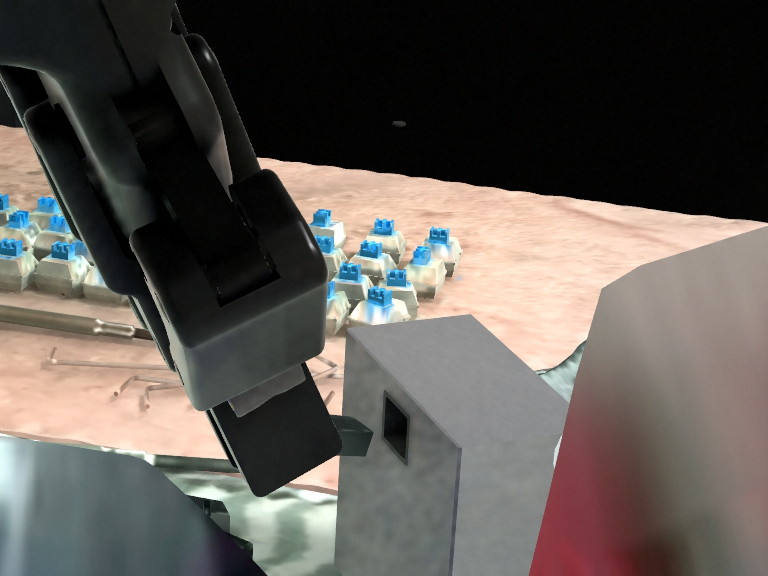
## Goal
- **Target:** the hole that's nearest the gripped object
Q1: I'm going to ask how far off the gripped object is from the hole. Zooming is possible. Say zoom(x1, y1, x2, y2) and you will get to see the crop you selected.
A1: zoom(300, 360, 450, 510)
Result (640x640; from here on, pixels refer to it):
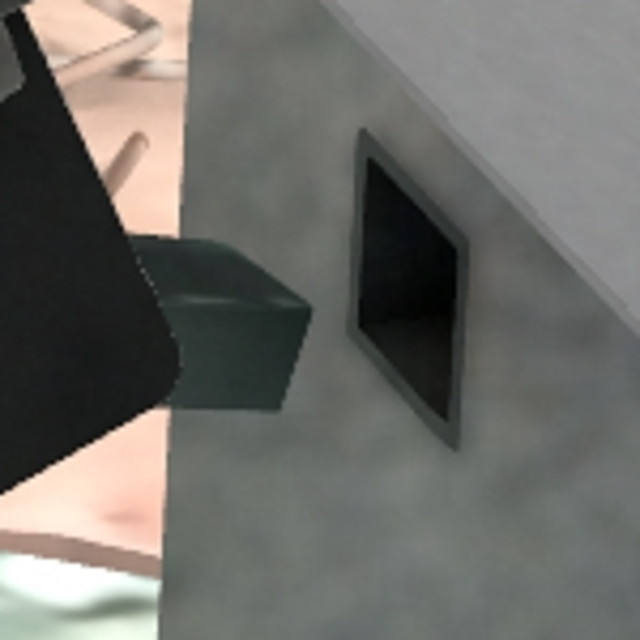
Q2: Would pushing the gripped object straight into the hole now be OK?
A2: No. Swing the gripped object's tail end 11.7° down in the image and 7.7° farther from the camera, pivoting on its leading end. Turn it 3.7° counterclockwise, as seen from its tail end. Shift the gripped object 1.7 mm up in the image and 3.2 mm farther from the camera. Then guide it straight in.
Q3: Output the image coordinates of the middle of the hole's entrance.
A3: (407, 289)
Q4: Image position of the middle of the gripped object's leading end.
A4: (283, 339)
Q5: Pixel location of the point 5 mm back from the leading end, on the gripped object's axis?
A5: (197, 331)
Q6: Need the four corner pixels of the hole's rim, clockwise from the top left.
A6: (366, 150), (460, 251), (448, 429), (356, 325)
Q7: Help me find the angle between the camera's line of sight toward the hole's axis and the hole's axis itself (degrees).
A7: 68.1°
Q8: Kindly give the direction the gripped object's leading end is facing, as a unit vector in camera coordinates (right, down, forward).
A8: [0.87, 0.12, 0.47]
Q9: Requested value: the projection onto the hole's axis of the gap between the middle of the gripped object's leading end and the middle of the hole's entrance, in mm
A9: 8.4 mm
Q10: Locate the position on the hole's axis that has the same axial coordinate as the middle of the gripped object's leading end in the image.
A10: (257, 309)
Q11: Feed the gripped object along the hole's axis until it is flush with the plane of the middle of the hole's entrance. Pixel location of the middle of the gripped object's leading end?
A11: (434, 319)
